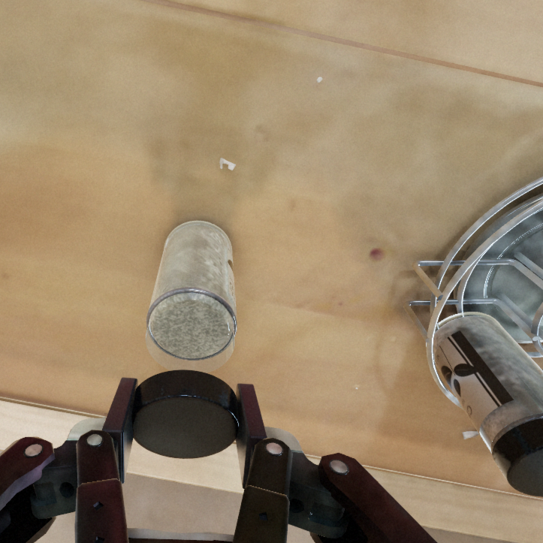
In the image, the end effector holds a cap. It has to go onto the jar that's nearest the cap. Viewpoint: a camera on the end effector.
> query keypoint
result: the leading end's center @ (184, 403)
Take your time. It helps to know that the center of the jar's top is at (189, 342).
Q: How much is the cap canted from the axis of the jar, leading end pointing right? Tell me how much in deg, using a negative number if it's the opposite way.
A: -3
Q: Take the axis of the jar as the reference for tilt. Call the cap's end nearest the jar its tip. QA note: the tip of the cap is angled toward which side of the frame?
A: Left
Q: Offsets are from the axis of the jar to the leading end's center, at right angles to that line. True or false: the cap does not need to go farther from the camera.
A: True
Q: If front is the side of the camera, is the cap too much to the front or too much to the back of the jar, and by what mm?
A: Too much to the back, 15.9 mm.
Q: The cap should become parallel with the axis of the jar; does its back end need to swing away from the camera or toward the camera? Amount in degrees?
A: 5° toward
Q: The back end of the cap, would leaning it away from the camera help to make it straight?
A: No
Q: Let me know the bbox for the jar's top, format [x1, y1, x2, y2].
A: [145, 306, 234, 374]
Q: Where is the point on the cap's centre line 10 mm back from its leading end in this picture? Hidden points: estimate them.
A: (184, 425)
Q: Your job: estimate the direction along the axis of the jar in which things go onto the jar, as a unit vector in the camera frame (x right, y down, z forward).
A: [0.08, -0.51, 0.85]
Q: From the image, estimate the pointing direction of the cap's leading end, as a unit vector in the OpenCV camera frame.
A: [0.03, -0.59, 0.81]
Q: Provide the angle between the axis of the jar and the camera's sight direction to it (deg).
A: 42
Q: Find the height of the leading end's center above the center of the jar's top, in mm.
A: 20.4
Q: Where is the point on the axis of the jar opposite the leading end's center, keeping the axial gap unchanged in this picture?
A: (186, 377)
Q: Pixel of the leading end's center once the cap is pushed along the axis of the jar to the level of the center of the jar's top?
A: (187, 368)
